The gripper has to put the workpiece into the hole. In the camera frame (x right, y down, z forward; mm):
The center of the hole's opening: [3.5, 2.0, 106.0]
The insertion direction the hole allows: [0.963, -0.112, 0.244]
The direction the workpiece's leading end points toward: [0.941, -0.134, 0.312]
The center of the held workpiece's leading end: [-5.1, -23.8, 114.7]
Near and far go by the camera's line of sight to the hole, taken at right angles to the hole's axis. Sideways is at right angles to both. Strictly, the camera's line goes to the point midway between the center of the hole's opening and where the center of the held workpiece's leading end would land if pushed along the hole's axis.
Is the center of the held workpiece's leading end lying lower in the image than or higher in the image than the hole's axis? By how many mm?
Higher, 25 mm
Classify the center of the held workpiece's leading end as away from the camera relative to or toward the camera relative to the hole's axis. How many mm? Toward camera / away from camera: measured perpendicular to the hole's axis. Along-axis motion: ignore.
Away, 12 mm
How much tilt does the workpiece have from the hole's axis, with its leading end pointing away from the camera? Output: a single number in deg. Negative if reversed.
4.1
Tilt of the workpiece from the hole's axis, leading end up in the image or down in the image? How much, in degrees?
Up, 1.0°
